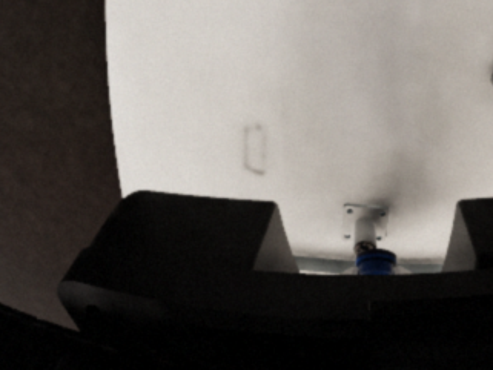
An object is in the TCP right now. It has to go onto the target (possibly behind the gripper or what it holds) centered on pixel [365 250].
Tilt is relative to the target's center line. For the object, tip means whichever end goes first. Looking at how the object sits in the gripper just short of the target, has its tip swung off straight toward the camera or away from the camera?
Its tip has swung 23° toward the camera.
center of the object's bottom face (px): [376, 256]
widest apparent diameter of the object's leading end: 41 px
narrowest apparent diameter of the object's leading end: 17 px
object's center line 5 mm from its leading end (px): [376, 269]
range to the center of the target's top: 17.0 cm
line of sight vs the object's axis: 65°
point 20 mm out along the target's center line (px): [366, 288]
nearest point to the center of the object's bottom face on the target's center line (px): [365, 256]
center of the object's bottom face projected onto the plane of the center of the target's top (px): [375, 250]
